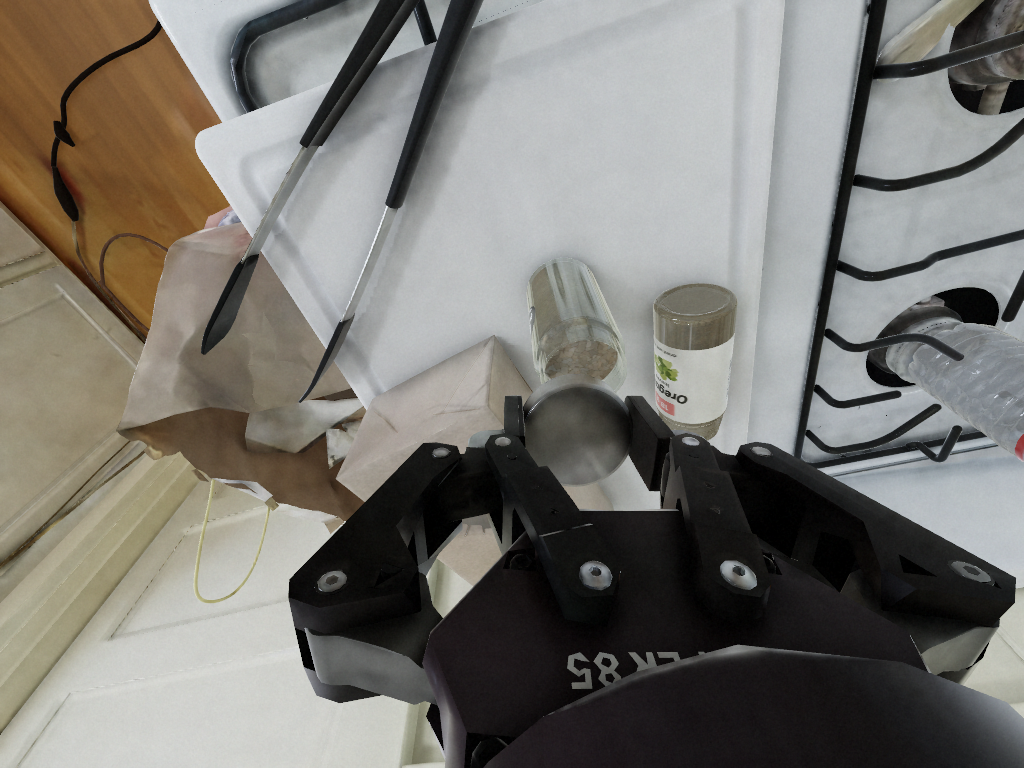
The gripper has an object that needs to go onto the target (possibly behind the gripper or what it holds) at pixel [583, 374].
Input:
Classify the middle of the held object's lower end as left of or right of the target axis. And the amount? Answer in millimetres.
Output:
Left, 9.6 mm
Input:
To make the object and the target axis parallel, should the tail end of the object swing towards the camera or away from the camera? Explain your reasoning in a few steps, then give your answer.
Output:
If it were straight, the object would be seen about 43° from end-on
It's seen about 25° from end-on
Its tail end leans 43 - 25 = 18° towards the camera, so its leading end points away from the camera
Final answer: Away
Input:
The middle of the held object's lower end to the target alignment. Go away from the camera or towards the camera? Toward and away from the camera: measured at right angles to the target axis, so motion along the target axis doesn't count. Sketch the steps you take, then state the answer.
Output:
Leading end at [572, 424], target at [583, 374]
Gap along the axis ≈ 21.4 mm
Pushed straight on, it lands at [566, 393]
Its miss has a component of 14.3 px away from the camera
Scale that way ≈ 1.74 px/mm
Offset = 14.3 / 1.74 = 8.2 mm
Final answer: Towards
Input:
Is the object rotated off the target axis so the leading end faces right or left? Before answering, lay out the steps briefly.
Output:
Leading end at [572, 424]
10 mm back along its center line: [576, 434]
If it were straight, that would be at [575, 441]
The difference has a component of 2.6 px right
At about 2.54 px/mm, that's 2.6 / 2.54 = 1.0 mm
Its tail end leans asin(1.0 / 10) = 6° that way, so its leading end points left
Final answer: Left
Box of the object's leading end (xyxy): [519, 373, 625, 472]
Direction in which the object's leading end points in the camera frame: [-0.03, -0.29, 0.96]
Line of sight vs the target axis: 37°
